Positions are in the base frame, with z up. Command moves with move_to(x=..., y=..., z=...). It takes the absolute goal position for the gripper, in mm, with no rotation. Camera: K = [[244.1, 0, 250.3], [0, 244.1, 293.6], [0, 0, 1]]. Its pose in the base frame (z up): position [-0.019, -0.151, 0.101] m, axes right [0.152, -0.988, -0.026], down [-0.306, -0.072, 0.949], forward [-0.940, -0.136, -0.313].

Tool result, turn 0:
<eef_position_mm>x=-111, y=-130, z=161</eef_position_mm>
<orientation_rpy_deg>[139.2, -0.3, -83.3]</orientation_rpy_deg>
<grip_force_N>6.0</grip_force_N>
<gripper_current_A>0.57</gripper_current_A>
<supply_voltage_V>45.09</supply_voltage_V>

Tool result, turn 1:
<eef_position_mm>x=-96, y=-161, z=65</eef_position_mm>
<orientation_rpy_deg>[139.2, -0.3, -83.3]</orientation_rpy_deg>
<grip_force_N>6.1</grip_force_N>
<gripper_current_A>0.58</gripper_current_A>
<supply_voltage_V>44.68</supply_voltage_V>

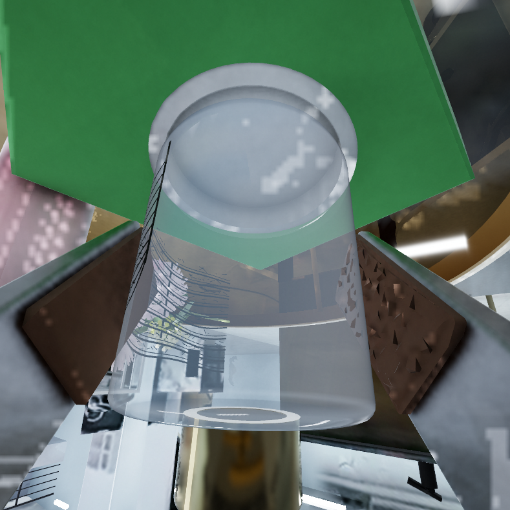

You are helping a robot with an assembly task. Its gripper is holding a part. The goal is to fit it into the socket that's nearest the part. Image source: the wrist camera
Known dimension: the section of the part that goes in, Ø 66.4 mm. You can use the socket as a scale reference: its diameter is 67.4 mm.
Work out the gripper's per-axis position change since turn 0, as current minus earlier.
x=15, y=-31, z=-96

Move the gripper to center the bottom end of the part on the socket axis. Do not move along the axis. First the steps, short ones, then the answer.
Now at x=-96, y=-161, z=65
Move by x=-4, y=-1, z=0
x: -96 - 4 = -100
y: -161 - 1 = -162
z: 65 + 0 = 65
=> move_to(x=-100, y=-162, z=65)

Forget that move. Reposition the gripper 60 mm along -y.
move_to(x=-96, y=-221, z=65)
